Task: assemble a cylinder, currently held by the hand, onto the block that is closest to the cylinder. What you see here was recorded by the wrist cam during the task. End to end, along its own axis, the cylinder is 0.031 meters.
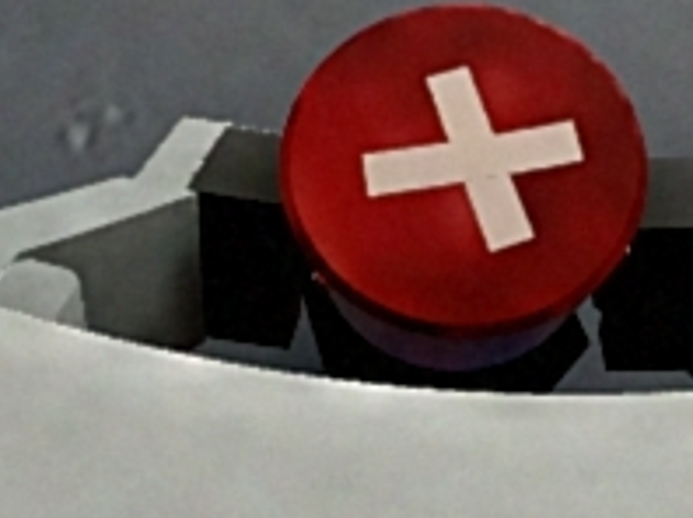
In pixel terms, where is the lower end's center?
(455, 242)

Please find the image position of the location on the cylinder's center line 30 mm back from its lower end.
(464, 159)

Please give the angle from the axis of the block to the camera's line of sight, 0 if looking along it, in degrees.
11°

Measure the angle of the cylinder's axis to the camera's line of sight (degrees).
14°

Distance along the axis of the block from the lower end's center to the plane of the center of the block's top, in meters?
Unclear from nearly end-on: probably 0.0000 to 0.0070 m. A look from the side would help.

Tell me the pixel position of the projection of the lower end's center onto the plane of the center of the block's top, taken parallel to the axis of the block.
(454, 247)

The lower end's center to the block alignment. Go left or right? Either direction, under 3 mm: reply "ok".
ok

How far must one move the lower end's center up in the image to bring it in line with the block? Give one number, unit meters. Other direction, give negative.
-0.0091

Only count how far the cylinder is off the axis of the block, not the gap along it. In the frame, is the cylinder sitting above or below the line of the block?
Above

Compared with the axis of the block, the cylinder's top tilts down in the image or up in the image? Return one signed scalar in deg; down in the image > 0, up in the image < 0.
2

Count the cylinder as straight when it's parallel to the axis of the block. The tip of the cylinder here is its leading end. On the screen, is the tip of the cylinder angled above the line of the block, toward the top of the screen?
Yes
